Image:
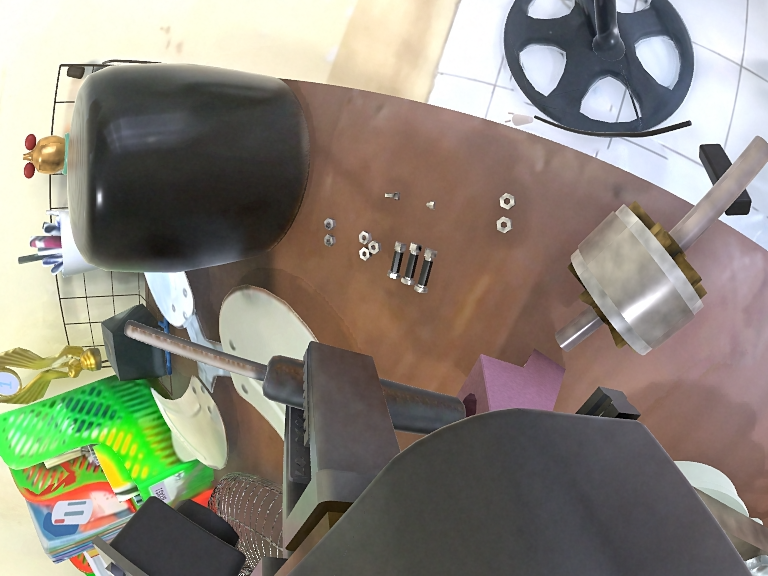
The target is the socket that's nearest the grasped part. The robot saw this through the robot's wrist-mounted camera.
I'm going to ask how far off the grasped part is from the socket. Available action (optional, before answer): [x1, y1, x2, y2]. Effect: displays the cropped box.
[370, 380, 490, 500]
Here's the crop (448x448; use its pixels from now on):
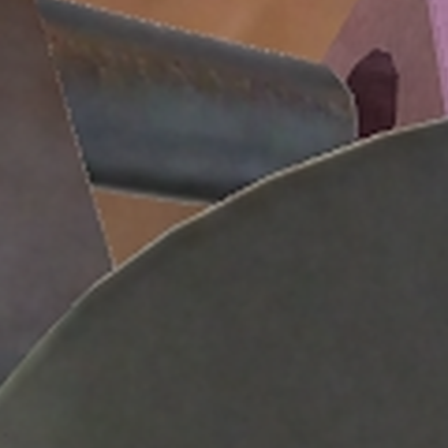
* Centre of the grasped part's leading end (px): (322, 142)
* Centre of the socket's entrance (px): (350, 147)
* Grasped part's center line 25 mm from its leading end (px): (126, 106)
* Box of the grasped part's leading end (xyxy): [282, 73, 365, 211]
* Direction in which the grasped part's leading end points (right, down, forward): [0.90, 0.31, 0.31]
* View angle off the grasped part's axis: 55°
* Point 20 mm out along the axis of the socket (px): (181, 98)
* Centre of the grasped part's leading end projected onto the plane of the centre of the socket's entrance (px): (337, 146)
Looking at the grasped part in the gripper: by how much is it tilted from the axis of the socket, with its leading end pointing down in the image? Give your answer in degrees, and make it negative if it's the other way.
-5
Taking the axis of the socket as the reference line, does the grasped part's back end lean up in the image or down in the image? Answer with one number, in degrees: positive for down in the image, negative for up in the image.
5
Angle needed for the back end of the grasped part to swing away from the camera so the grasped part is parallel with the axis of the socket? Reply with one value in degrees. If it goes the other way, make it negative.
16
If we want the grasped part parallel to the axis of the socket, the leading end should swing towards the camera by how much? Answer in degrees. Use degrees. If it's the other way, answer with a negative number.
16
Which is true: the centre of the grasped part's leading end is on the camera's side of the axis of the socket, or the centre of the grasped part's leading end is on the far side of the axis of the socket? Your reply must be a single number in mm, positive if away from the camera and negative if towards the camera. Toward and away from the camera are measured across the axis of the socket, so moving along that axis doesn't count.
4
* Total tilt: 17°
